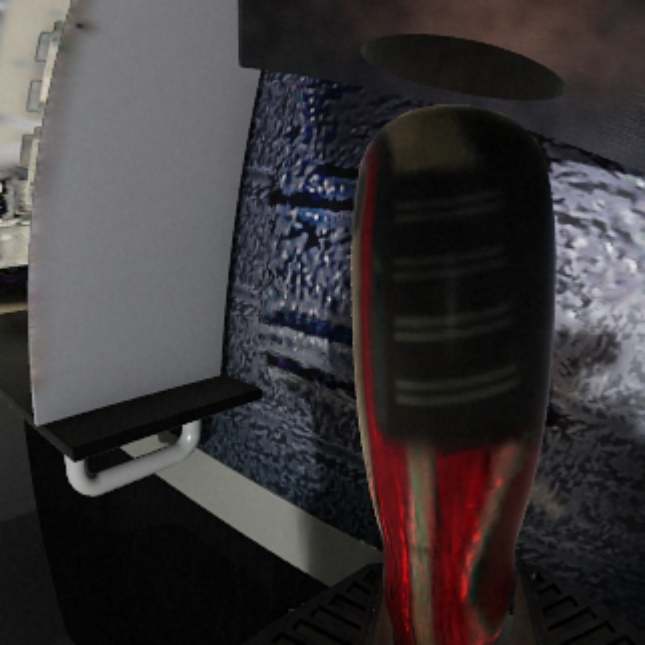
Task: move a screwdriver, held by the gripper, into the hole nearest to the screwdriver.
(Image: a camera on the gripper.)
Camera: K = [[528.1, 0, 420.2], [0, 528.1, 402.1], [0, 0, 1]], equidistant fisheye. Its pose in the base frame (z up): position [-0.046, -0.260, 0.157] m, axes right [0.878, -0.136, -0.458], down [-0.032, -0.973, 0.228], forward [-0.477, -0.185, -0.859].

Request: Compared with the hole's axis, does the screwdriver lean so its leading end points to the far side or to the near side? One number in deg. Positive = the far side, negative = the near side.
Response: +7
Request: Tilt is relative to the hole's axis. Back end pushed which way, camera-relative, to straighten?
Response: Away from the camera.
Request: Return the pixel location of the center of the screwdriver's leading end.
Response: (453, 110)
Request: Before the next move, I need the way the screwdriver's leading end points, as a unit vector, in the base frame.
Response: [0.14, 0.99, -0.02]
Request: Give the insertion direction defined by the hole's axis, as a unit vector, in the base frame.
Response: [0.36, 0.93, 0.00]
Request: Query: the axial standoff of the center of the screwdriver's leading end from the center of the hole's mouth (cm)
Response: 0.70 cm
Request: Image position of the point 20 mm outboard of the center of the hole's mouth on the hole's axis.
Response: (440, 187)
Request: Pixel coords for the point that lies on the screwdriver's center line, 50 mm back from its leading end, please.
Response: (453, 416)
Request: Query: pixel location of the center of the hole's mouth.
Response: (463, 70)
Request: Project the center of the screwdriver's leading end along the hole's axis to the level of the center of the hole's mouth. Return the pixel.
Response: (461, 70)
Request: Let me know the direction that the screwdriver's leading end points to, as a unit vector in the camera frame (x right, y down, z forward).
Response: [0.00, -0.97, -0.24]
